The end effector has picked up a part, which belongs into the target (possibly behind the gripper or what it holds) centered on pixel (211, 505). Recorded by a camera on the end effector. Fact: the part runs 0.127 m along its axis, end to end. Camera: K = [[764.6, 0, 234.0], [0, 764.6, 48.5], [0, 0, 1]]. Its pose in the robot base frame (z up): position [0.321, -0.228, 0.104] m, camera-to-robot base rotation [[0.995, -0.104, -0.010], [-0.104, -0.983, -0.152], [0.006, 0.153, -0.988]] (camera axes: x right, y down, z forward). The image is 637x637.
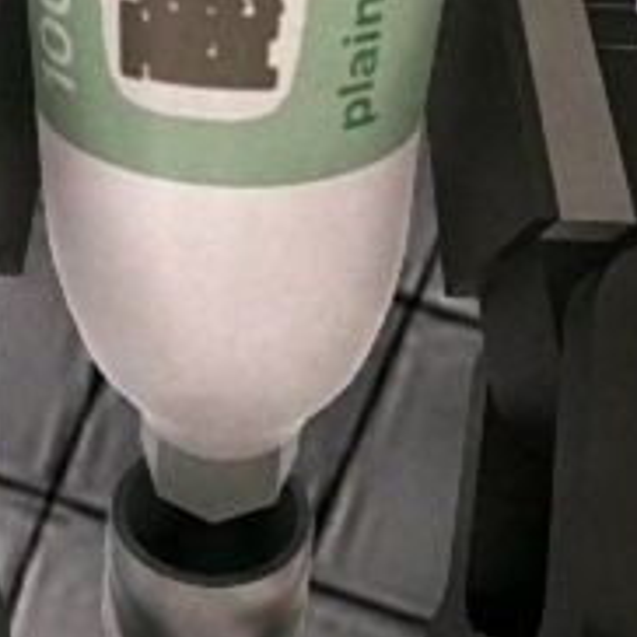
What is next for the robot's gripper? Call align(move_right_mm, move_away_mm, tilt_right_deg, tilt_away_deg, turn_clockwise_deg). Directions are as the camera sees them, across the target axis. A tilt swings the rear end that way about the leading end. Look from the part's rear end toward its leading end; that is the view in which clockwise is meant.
align(-0.5, -5.7, 1, 17, 0)

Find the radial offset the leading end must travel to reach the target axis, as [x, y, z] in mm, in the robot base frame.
[-0.6, 0.2, 5.7]

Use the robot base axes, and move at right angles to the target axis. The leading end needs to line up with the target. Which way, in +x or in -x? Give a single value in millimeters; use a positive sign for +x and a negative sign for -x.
-0.6

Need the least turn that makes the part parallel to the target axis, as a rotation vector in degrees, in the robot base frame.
[-16, 3, -1]
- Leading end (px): (219, 447)
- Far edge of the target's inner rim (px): (215, 447)
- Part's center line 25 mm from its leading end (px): (226, 298)
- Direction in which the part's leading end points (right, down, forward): [-0.04, 0.91, 0.42]
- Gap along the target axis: 3.8 mm
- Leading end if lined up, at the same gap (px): (213, 477)
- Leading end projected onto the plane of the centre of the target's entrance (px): (217, 473)
